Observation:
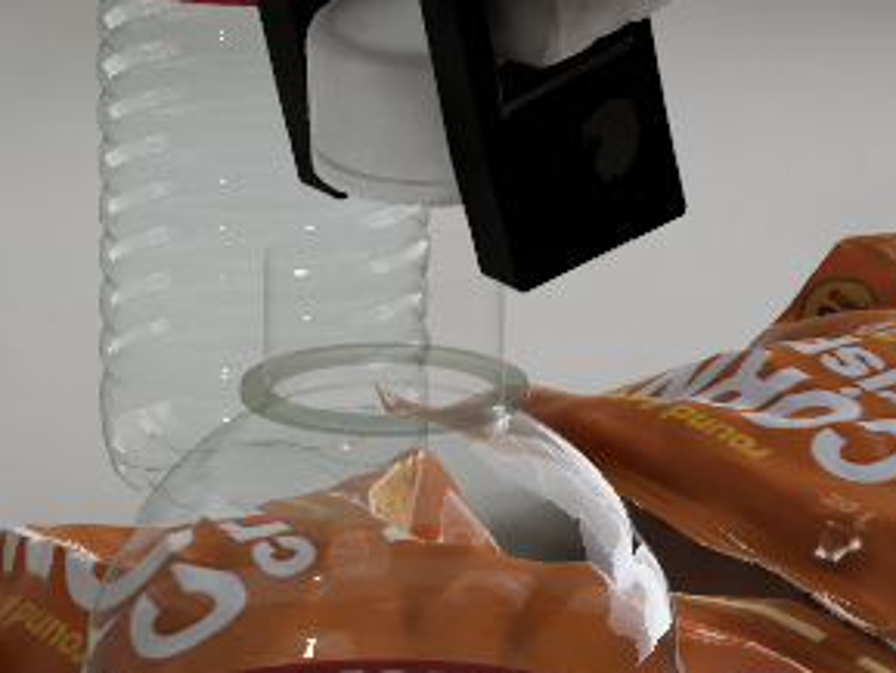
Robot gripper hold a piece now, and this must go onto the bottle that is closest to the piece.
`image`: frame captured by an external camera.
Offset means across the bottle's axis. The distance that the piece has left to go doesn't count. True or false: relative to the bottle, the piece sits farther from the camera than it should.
True
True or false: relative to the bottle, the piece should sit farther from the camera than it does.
False
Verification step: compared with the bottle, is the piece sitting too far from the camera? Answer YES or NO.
YES
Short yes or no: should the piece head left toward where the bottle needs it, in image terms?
Yes
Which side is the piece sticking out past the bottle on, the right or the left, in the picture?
right
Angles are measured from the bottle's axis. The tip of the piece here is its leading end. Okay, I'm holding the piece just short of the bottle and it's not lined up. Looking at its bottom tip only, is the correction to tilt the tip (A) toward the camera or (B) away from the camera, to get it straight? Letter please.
A
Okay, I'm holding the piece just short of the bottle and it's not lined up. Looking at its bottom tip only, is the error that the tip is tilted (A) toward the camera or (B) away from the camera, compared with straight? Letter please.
B
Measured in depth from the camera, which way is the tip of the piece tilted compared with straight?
Away from the camera
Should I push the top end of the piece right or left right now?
Right
